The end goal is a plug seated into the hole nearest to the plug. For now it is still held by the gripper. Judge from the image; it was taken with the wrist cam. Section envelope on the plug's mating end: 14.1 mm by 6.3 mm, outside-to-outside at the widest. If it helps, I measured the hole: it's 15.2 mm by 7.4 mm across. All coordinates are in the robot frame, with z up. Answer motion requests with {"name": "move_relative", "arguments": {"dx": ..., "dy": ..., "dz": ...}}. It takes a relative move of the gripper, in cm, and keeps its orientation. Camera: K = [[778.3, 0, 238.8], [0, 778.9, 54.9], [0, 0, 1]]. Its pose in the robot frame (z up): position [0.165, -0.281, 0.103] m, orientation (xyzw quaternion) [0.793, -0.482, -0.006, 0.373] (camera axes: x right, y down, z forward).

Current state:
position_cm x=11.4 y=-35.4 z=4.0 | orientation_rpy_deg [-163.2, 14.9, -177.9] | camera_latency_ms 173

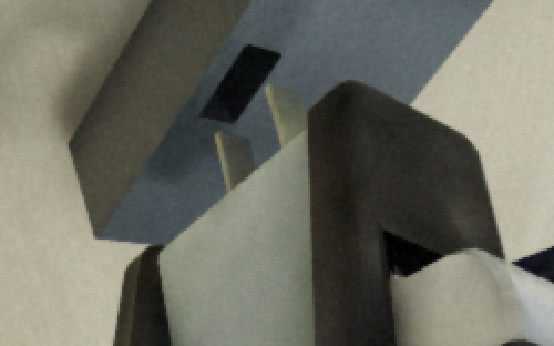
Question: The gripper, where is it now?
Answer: x=11.4 y=-35.4 z=4.0
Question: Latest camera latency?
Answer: 173 ms
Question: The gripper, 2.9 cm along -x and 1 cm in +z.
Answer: {"name": "move_relative", "arguments": {"dx": -2.9, "dy": 0.0, "dz": 1.0}}
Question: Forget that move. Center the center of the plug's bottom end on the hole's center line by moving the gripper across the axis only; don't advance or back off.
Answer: {"name": "move_relative", "arguments": {"dx": -0.1, "dy": -0.1, "dz": 0.0}}
